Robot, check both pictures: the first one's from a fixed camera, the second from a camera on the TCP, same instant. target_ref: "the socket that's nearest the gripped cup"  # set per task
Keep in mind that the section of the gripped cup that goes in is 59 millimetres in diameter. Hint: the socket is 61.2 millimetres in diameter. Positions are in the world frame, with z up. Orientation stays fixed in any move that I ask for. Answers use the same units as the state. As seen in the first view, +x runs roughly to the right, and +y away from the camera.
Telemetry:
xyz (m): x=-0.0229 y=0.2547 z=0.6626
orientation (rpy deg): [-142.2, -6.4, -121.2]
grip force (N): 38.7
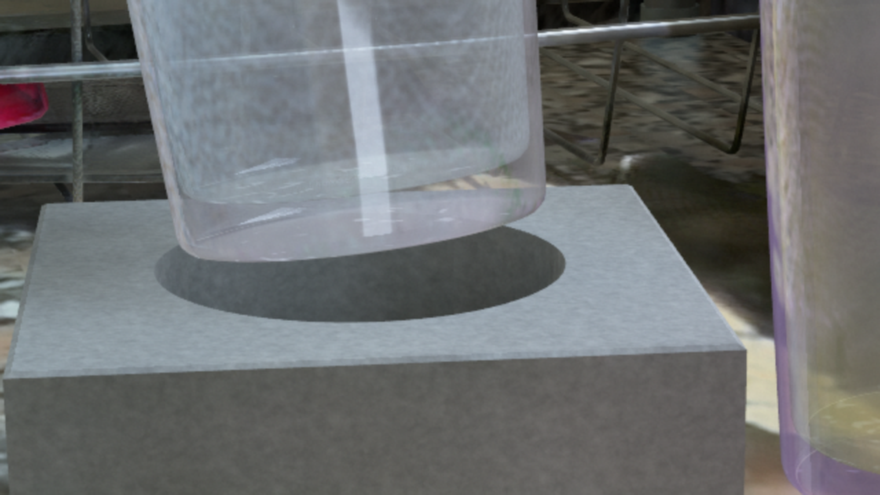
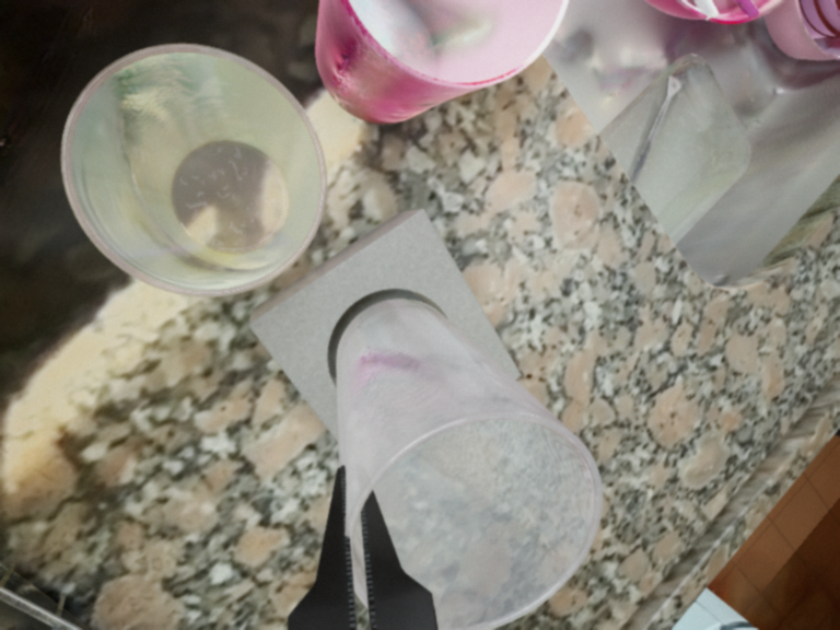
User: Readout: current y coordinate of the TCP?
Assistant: 0.2547
